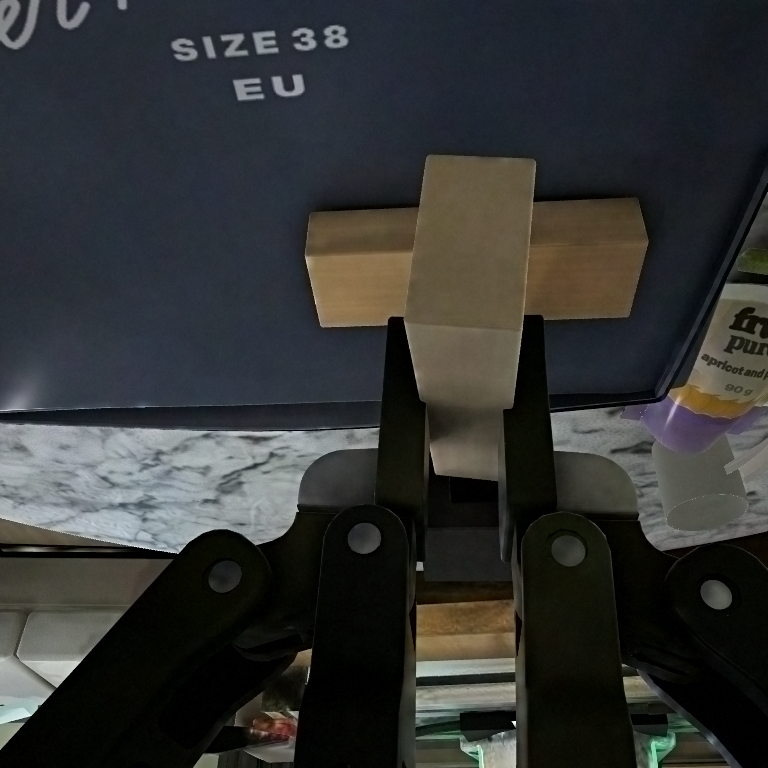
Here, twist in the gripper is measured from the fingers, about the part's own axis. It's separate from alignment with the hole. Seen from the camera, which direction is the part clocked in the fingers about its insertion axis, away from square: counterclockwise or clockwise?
clockwise
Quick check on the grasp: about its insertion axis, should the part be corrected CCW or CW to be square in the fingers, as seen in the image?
CCW
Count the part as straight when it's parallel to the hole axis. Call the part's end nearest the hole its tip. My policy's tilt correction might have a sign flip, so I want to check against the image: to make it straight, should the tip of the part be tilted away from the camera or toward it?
The tip should be tilted toward the camera.
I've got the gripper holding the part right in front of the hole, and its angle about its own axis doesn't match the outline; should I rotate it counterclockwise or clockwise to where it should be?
Rotate it 7° counterclockwise.
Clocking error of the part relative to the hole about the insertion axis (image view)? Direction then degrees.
CW 7 deg
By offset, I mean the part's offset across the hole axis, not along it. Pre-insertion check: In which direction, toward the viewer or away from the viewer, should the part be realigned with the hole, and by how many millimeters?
Toward the viewer, 3 mm
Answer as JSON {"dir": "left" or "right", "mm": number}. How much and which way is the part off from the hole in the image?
{"dir": "left", "mm": 2}
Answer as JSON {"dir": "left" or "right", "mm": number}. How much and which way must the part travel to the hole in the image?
{"dir": "right", "mm": 2}
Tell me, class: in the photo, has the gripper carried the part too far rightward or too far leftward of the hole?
It has carried it too far leftward.
